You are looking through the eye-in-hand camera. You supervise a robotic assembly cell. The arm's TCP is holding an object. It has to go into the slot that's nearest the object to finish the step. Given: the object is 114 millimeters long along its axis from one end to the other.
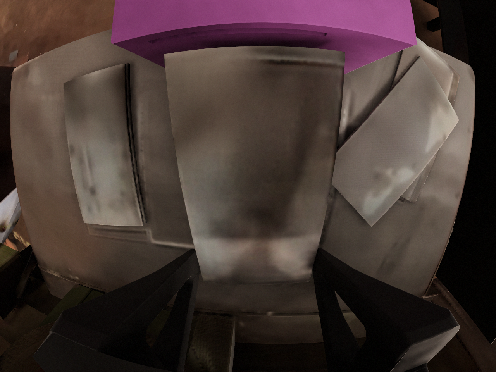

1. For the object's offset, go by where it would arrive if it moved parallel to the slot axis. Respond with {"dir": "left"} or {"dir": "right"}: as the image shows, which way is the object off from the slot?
{"dir": "right"}
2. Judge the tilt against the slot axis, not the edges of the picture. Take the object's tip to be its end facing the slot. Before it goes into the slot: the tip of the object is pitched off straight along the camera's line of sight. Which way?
Toward the lens
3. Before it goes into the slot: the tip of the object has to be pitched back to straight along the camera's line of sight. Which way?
Away from the lens
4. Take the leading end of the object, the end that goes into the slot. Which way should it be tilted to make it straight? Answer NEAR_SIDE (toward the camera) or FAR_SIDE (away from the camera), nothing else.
FAR_SIDE
